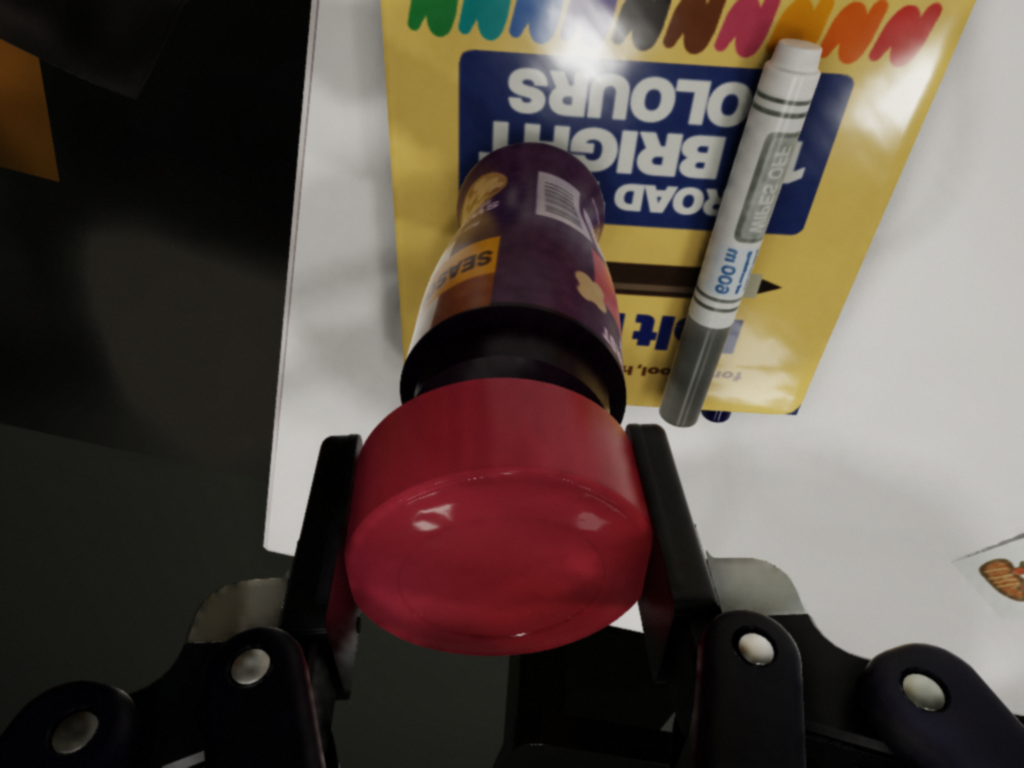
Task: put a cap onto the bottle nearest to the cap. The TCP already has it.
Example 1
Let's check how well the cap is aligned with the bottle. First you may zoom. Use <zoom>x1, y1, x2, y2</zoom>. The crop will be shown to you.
<zoom>180, 270, 660, 750</zoom>
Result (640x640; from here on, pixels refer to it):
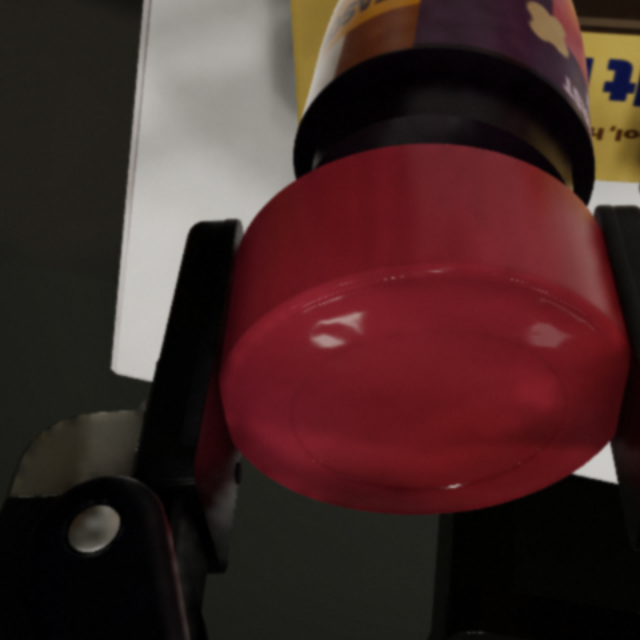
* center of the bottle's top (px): x=438, y=223
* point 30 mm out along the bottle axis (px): x=422, y=382
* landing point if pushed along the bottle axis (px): x=432, y=188
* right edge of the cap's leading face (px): x=603, y=285
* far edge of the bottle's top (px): x=428, y=313

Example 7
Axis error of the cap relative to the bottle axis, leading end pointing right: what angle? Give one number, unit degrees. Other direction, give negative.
-7
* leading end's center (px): x=422, y=283
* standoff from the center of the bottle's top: 19 mm
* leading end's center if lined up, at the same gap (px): x=428, y=319

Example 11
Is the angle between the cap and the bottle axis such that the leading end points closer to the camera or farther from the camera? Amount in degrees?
closer, 1°
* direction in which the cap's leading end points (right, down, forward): [-0.06, -0.65, 0.76]

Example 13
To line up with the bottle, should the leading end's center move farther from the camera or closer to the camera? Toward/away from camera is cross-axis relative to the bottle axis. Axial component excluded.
farther

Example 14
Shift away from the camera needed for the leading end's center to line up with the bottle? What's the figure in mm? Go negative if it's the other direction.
+7
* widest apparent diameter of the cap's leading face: 372 px
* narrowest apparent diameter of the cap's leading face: 252 px
